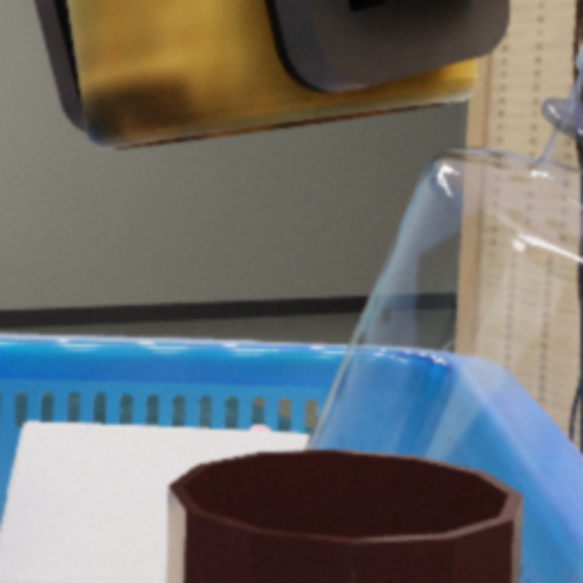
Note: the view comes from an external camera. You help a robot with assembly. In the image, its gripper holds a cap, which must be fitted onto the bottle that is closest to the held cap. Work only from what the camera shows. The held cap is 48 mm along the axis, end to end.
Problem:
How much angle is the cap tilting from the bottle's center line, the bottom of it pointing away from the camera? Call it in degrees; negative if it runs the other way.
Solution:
-1.0
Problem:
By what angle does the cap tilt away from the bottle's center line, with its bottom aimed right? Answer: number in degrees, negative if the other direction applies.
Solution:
+9.2
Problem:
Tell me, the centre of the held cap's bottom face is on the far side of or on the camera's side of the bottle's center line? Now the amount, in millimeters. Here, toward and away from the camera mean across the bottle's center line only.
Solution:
far side, 9.5 mm
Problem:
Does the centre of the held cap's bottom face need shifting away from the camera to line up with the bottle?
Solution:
no
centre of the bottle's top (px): (345, 489)
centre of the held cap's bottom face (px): (284, 125)
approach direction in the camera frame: [-0.02, 1.00, 0.08]
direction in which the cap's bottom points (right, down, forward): [0.14, 0.99, 0.05]
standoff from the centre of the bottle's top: 36.0 mm
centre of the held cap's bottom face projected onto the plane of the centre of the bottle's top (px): (276, 464)
